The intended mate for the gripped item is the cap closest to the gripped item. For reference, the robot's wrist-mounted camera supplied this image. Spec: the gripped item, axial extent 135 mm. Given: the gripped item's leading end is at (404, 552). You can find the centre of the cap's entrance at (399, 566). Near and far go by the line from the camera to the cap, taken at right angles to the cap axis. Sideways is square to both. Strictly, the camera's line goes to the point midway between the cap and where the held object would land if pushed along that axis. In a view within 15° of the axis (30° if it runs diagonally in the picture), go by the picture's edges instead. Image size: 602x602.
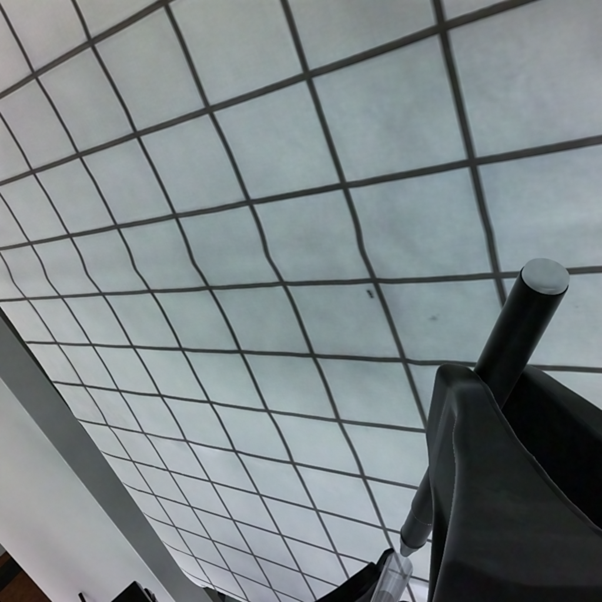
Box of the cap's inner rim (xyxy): [386, 553, 412, 579]
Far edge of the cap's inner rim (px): (404, 555)
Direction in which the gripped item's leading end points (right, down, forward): [-0.04, 0.68, 0.73]
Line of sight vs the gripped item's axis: 21.8 degrees
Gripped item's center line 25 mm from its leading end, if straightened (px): (420, 516)
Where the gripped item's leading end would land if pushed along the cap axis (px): (398, 566)
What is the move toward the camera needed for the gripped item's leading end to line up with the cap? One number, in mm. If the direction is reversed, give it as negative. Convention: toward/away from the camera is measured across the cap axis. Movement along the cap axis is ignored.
-0.2
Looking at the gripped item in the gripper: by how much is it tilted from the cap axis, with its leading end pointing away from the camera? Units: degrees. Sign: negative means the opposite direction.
+6.0
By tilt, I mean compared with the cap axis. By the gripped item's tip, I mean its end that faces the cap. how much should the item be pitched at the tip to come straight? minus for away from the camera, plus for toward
+6.0°
